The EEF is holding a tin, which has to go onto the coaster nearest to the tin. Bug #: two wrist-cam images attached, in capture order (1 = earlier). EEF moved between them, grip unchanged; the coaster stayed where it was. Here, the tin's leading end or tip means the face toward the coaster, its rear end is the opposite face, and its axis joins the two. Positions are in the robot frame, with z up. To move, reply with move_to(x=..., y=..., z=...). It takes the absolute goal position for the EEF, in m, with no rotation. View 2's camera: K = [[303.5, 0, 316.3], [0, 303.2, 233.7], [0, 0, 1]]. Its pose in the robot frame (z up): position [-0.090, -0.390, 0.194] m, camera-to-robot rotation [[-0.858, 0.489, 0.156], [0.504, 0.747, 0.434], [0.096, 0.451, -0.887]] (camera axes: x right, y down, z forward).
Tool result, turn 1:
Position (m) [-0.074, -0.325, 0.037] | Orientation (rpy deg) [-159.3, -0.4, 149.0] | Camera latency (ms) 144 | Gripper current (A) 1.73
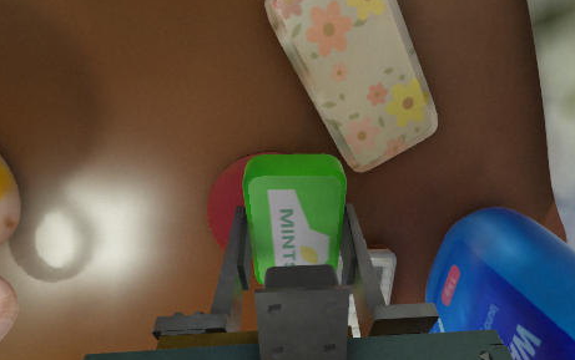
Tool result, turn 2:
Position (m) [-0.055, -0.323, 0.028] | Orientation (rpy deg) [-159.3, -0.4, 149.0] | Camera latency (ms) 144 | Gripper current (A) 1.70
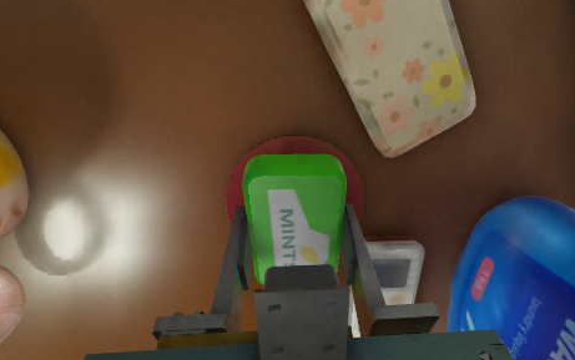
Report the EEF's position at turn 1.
[-0.074, -0.325, 0.037]
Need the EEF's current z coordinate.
0.028 m
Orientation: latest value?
[-159.3, -0.4, 149.0]
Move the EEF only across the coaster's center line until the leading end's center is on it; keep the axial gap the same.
move_to(x=-0.056, y=-0.322, z=0.028)
